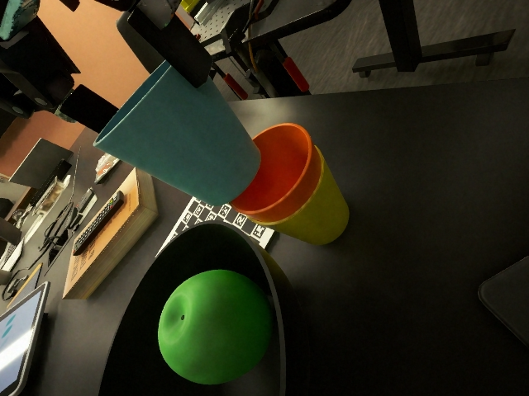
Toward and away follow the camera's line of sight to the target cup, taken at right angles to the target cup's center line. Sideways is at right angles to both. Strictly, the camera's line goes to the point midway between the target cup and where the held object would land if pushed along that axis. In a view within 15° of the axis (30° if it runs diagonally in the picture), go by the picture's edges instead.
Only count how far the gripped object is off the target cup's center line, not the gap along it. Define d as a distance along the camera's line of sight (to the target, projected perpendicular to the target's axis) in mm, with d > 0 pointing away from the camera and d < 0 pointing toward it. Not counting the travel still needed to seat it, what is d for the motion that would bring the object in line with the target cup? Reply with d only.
-16.8

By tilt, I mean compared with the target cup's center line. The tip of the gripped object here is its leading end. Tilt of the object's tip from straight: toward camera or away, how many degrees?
Toward, 4°

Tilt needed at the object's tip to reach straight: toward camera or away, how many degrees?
Away, 4°

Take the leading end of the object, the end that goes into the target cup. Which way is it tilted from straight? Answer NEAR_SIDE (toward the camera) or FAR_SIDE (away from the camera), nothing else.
NEAR_SIDE

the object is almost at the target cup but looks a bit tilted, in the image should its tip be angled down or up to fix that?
its tip should be angled up.

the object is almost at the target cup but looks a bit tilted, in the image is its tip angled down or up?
its tip is angled down.

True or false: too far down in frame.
True

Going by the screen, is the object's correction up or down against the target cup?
The correction is up on the screen.

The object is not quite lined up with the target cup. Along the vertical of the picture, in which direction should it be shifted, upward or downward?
Upward
